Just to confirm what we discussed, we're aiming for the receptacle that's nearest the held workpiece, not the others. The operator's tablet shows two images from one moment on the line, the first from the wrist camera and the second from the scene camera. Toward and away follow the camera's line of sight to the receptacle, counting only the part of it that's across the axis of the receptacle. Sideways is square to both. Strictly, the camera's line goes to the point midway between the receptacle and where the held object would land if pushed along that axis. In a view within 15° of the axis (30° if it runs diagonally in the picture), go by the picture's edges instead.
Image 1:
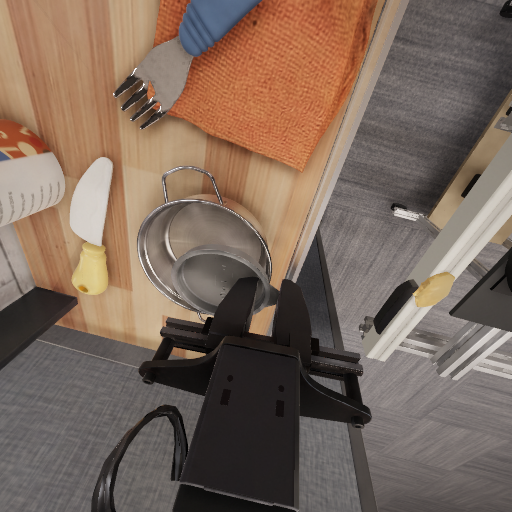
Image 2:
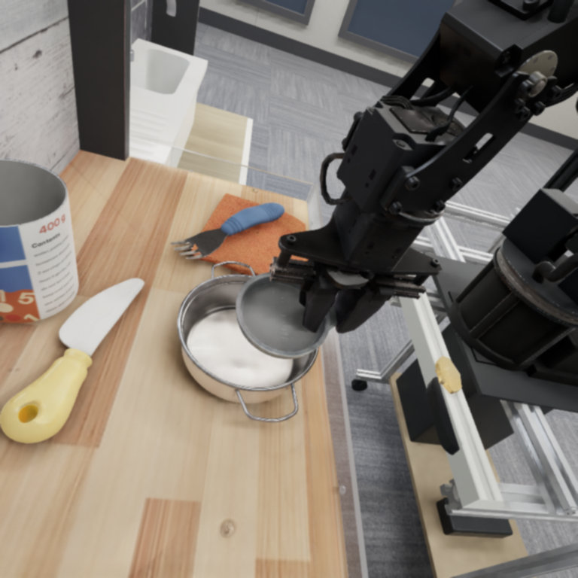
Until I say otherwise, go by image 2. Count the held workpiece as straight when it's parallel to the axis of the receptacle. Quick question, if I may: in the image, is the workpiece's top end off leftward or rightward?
It is off 3° rightward.
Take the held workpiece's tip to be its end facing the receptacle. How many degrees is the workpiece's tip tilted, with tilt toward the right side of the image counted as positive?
-3°
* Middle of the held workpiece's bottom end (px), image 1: [223, 279]
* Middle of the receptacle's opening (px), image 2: [251, 325]
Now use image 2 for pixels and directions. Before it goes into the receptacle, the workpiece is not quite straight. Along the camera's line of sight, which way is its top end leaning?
Toward the camera
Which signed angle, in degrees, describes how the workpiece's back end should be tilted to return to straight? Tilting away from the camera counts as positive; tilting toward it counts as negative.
+8°
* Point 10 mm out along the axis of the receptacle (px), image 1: [198, 274]
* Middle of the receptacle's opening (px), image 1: [203, 265]
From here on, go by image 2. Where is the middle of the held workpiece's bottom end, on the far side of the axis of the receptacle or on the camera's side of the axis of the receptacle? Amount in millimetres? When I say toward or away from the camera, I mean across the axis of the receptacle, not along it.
Far side, 6.3 mm
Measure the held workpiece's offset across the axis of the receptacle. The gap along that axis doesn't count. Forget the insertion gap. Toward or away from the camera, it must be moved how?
Toward the camera
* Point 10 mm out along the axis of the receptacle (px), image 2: [255, 315]
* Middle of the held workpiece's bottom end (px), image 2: [281, 317]
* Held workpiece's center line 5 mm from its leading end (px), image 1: [221, 285]
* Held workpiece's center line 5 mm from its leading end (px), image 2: [283, 313]
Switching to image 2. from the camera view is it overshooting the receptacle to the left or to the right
to the right
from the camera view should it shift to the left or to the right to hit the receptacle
to the left
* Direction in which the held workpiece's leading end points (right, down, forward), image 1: [0.15, -0.64, 0.76]
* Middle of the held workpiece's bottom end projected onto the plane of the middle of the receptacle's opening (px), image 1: [227, 270]
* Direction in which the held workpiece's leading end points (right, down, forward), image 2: [-0.30, 0.56, 0.77]
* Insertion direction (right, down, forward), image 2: [-0.29, 0.67, 0.68]
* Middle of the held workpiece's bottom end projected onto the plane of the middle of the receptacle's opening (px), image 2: [276, 327]
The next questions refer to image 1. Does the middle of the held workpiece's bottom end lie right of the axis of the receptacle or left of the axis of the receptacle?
Right
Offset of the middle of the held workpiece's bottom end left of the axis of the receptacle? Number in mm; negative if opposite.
-16.5
